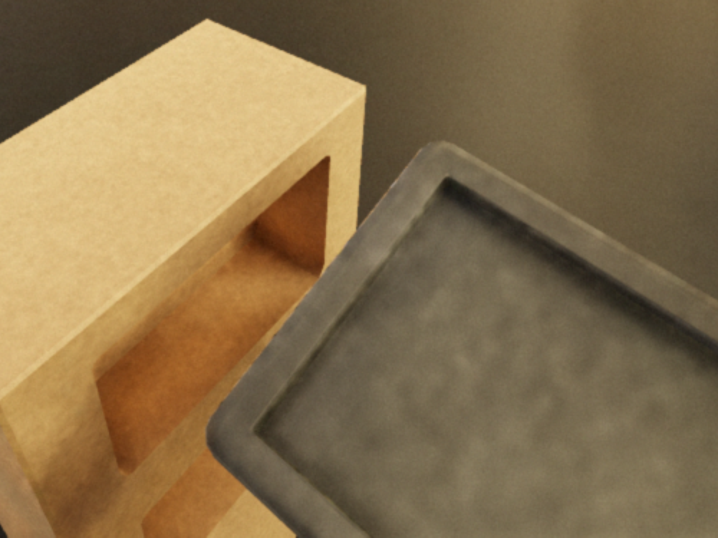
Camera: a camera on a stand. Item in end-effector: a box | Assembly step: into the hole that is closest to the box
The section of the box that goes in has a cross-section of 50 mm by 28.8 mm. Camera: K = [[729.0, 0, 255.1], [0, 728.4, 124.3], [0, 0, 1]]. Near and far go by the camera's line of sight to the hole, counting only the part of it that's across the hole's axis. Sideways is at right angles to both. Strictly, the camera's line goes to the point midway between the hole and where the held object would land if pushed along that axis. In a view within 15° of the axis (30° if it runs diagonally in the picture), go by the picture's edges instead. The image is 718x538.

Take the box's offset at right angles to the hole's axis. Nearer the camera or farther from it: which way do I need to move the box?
Farther from it.
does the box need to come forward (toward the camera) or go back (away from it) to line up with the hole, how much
back, 5 mm
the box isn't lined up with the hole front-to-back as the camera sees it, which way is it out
forward, toward the camera
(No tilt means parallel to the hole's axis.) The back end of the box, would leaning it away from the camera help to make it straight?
No
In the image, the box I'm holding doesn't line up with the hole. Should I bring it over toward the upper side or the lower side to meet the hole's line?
lower
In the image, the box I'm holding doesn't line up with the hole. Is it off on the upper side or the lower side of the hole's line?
upper
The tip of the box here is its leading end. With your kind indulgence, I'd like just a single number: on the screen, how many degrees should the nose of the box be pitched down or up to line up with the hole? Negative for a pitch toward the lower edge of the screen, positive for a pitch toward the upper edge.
-4°
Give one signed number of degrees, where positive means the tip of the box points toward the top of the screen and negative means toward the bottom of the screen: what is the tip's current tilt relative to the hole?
4
